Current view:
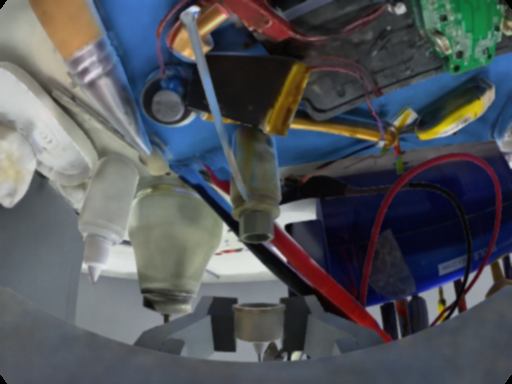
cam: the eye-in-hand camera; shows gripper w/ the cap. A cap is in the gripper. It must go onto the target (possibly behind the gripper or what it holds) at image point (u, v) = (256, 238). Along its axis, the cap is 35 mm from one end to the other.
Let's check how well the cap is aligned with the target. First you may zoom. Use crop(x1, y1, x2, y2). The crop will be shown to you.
crop(140, 180, 340, 380)
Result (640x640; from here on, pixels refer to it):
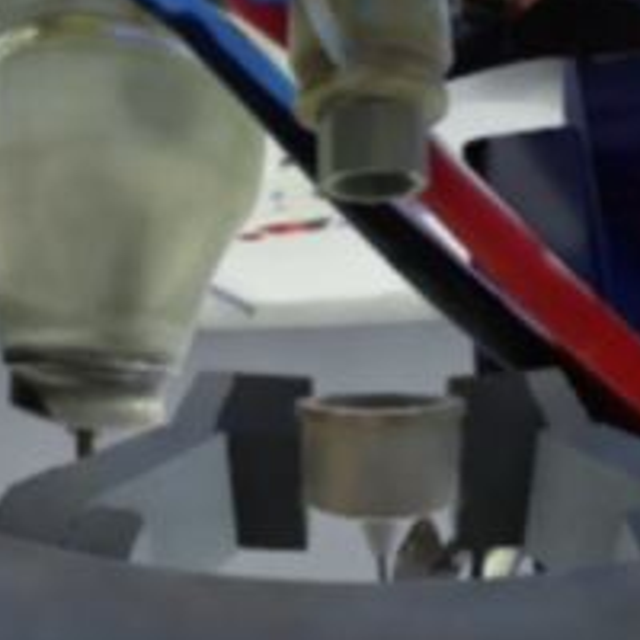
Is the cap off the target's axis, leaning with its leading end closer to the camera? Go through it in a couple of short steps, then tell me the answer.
Leading end at [380, 401]
20 mm back along its center line: [381, 559]
If it were straight, that would be at [385, 565]
The difference has a component of 4.5 px farther from the camera
At about 1.76 px/mm, that's 4.5 / 1.76 = 2.6 mm
Its tail end leans asin(2.6 / 20) = 7° that way, so its leading end points closer to the camera
Answer: yes
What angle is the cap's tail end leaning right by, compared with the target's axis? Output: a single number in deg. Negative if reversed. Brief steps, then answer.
Leading end at [380, 401]
20 mm back along its center line: [381, 559]
If it were straight, that would be at [385, 565]
The difference has a component of 4.5 px left
At about 8.8 px/mm, that's 4.5 / 8.8 = 0.5 mm
Its tail end leans asin(0.5 / 20) = 1° that way, so its leading end points right
Answer: -1
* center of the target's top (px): [374, 186]
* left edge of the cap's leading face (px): [294, 400]
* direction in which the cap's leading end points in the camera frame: [-0.01, -0.92, 0.39]
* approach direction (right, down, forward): [-0.03, -0.86, 0.51]
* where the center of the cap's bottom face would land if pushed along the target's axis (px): [372, 191]
